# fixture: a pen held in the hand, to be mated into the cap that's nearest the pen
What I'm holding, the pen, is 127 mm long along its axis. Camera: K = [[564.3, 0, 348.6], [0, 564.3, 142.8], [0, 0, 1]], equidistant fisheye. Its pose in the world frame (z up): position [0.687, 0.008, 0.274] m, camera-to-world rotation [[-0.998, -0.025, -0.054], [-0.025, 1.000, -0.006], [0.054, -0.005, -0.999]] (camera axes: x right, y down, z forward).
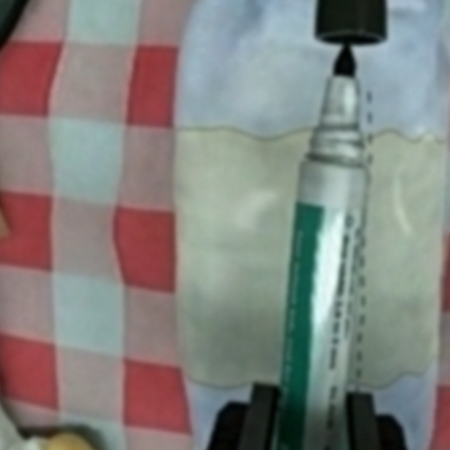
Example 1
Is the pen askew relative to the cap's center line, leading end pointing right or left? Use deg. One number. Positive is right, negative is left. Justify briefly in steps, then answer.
Leading end at [347, 45]
50 mm back along its center line: [324, 268]
If it were straight, that would be at [341, 268]
The difference has a component of 16.7 px left
At about 4.46 px/mm, that's 16.7 / 4.46 = 3.7 mm
Its rear end leans asin(3.7 / 50) = 4° that way, so its leading end points right
Answer: 4
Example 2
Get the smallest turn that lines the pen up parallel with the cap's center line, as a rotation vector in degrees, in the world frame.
[-1, 0, 4]
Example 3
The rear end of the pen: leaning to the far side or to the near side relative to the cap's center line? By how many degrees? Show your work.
If it were straight, the pen would be seen about 80° from end-on
It's seen about 78° from end-on
Its rear end leans 80 - 78 = 2° to the near side, so its leading end points to the far side
Answer: 2° to the near side
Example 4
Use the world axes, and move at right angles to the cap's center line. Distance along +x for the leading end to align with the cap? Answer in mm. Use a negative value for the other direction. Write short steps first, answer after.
Move right ≈ 0.7 mm, along [-1.00, 0.00, 0.05]
Move to the far side ≈ -1.9 mm, along [-0.05, 0.00, -1.00]
x: 0.7 × -1.0 + -1.9 × -0.05 = -0.6 mm
Answer: -0.6
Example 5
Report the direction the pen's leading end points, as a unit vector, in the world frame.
[-0.08, -1.00, -0.02]
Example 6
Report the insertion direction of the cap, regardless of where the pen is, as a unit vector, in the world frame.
[0.00, -1.00, 0.00]
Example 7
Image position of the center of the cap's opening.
[350, 39]
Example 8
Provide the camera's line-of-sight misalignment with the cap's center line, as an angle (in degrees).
79
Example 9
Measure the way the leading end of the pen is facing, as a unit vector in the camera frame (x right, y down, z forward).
[0.10, -0.99, 0.03]
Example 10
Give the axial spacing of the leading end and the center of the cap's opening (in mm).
1.0
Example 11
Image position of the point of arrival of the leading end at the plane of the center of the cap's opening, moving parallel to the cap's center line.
[347, 41]
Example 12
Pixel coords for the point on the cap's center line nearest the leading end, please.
[350, 44]
